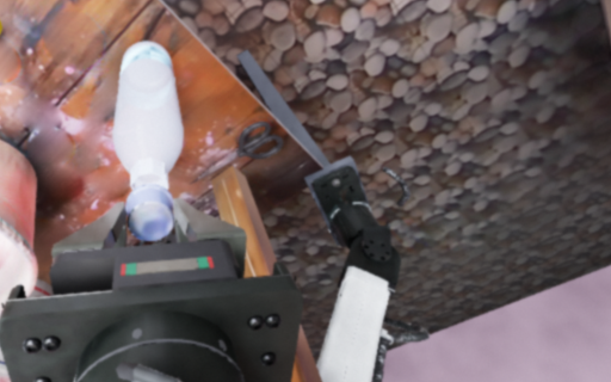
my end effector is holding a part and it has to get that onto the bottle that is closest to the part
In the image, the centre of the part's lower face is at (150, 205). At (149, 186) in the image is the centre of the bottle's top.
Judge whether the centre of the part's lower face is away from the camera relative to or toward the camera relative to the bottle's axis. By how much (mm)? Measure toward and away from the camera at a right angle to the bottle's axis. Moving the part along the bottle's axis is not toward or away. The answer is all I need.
away, 5.7 mm
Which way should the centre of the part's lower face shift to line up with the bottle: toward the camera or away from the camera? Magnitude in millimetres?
toward, 5.7 mm
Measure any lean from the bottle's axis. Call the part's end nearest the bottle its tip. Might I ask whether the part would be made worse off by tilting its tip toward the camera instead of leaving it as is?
No
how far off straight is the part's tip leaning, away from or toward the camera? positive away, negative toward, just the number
+14°
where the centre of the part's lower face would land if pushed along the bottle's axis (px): (149, 192)
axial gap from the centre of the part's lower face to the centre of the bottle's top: 12.4 mm
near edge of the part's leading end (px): (149, 183)
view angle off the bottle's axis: 44 deg
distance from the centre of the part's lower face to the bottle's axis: 5.7 mm
